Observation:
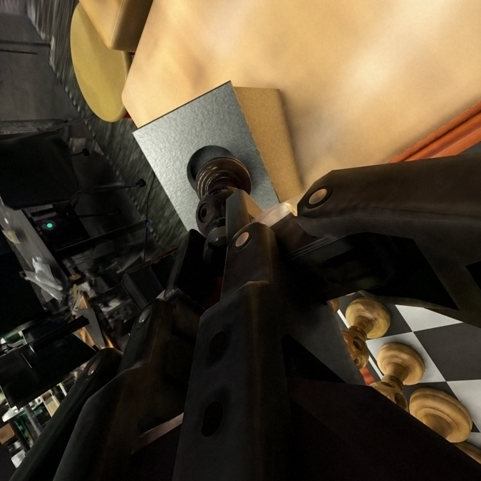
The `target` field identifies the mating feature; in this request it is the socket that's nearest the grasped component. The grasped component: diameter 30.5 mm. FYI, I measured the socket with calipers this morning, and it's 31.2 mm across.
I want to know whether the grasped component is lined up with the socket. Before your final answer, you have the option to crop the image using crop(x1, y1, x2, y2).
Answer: crop(140, 130, 290, 280)
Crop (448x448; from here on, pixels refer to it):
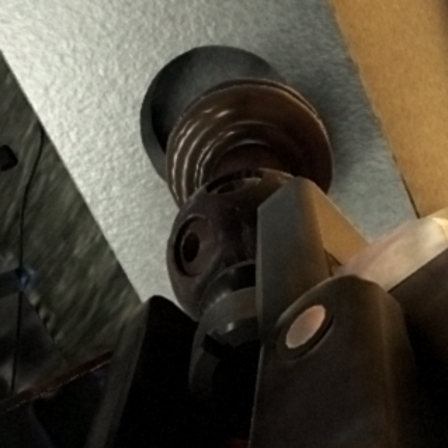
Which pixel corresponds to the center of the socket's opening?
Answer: (219, 128)
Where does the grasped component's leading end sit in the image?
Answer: (248, 155)
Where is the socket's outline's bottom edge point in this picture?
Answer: (222, 206)
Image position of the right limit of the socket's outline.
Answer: (300, 128)
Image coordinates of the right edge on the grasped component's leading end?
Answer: (327, 152)
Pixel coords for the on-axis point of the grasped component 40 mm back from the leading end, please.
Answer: (255, 243)
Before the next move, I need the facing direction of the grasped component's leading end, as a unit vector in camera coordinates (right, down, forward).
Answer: [-0.08, -0.51, 0.86]
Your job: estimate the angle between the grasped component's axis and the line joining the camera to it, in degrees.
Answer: 19°
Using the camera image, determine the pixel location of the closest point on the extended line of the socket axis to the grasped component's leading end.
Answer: (216, 135)
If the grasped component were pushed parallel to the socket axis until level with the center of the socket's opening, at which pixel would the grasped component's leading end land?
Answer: (250, 147)
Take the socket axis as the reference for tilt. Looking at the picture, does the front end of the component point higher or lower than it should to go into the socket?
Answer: higher
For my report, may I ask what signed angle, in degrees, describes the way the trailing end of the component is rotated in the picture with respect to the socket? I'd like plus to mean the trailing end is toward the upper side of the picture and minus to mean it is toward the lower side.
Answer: -7°
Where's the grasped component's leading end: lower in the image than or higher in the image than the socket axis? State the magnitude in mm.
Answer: Lower, 4 mm
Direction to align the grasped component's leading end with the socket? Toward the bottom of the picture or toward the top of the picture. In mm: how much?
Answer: Up, 4 mm
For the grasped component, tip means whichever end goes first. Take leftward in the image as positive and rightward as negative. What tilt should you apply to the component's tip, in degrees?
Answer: -5°
